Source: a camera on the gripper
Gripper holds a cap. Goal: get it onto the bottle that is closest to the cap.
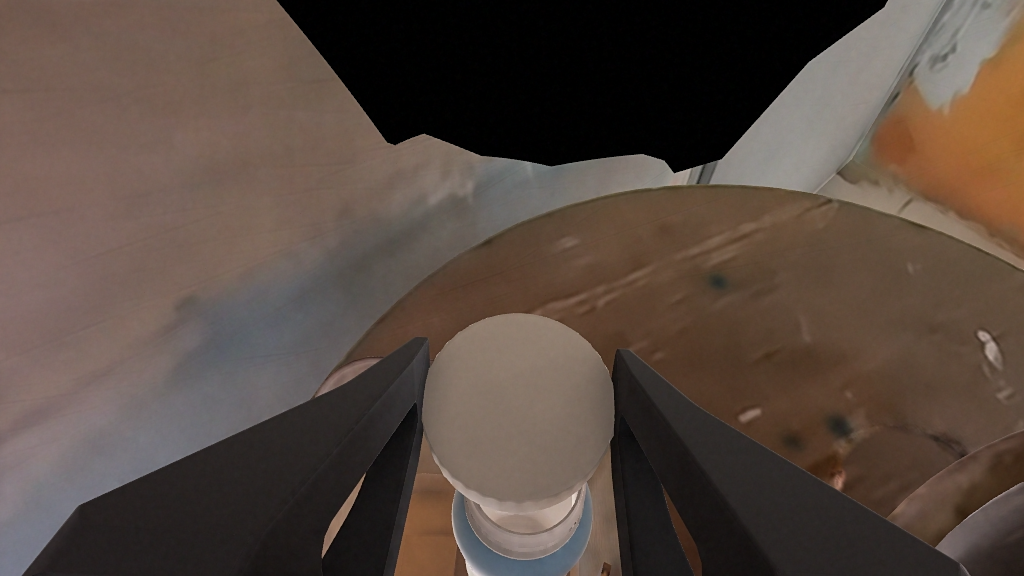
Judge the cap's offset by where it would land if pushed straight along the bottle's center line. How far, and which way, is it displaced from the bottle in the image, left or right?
3.5 mm left

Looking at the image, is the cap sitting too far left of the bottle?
Yes

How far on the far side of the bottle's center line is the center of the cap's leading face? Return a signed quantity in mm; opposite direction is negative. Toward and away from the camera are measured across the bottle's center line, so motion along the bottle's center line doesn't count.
-2.2

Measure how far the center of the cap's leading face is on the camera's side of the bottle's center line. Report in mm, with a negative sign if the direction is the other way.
2.2

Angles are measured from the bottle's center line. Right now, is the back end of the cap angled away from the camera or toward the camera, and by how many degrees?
Toward the camera, 6 degrees

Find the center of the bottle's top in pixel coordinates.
(526,476)

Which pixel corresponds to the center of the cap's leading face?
(517,418)

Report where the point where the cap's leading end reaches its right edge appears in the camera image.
(607,427)

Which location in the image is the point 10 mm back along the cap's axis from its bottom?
(518,405)

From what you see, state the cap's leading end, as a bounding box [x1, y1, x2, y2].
[427, 336, 606, 513]

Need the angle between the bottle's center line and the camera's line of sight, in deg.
17

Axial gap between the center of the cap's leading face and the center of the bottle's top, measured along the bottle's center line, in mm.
48.2 mm
